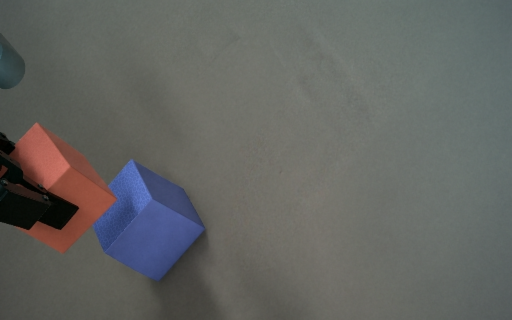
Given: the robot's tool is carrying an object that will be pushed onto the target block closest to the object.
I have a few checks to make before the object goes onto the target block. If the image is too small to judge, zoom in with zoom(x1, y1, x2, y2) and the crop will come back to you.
zoom(0, 70, 250, 320)
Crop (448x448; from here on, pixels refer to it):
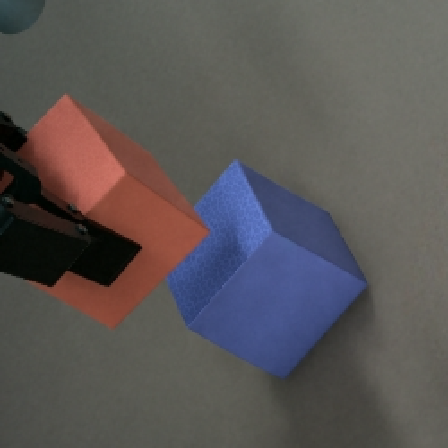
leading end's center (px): (131, 241)
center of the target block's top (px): (210, 241)
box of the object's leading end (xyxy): [55, 152, 212, 333]
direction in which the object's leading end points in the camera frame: [0.49, 0.43, 0.76]
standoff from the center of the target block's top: 43.7 mm
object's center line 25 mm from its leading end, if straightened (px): (87, 217)

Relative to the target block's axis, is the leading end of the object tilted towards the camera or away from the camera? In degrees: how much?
13.6° away

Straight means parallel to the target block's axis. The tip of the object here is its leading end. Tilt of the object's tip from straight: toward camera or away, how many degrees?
Away, 13.6°

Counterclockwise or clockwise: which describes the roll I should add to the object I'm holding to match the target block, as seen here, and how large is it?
Clockwise, 4.6°.

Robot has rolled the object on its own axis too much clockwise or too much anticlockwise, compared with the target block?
anticlockwise

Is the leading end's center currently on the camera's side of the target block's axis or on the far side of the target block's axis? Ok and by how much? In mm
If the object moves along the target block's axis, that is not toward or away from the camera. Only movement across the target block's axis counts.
13.6 mm to the camera's side

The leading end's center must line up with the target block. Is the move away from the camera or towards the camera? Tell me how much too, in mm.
13.6 mm away
